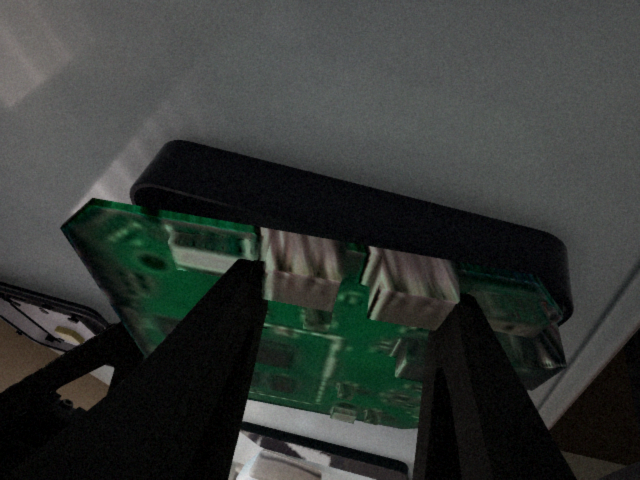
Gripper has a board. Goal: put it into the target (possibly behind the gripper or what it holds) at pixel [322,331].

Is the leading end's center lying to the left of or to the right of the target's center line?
left
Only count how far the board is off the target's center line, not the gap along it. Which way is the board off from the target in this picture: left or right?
left
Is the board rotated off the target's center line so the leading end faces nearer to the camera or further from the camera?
further
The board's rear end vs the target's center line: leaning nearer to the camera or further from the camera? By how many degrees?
nearer, 3°
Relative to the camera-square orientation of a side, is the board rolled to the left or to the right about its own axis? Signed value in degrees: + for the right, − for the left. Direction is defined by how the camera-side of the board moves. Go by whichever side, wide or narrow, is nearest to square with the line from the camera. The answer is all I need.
-3
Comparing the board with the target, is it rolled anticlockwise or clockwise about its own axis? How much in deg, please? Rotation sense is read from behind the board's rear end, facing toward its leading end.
0°
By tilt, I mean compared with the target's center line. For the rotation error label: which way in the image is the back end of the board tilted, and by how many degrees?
Right, 6°
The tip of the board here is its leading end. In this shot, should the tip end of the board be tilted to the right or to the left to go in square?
It should be tilted to the right.
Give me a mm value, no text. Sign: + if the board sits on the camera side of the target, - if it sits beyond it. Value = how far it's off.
15.3
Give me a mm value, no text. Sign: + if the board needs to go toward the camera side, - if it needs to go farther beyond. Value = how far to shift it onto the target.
-15.3
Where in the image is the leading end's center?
(299, 349)
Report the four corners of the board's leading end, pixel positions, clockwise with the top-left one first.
(41, 188), (592, 285), (428, 430), (163, 379)
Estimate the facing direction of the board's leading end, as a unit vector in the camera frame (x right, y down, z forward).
[0.16, -0.77, 0.62]
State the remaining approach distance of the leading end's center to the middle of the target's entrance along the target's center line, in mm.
14.0 mm
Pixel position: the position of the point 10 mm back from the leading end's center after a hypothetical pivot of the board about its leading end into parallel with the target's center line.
(288, 384)
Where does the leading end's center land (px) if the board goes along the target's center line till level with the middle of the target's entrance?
(313, 307)
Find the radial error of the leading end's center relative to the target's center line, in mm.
16.1 mm
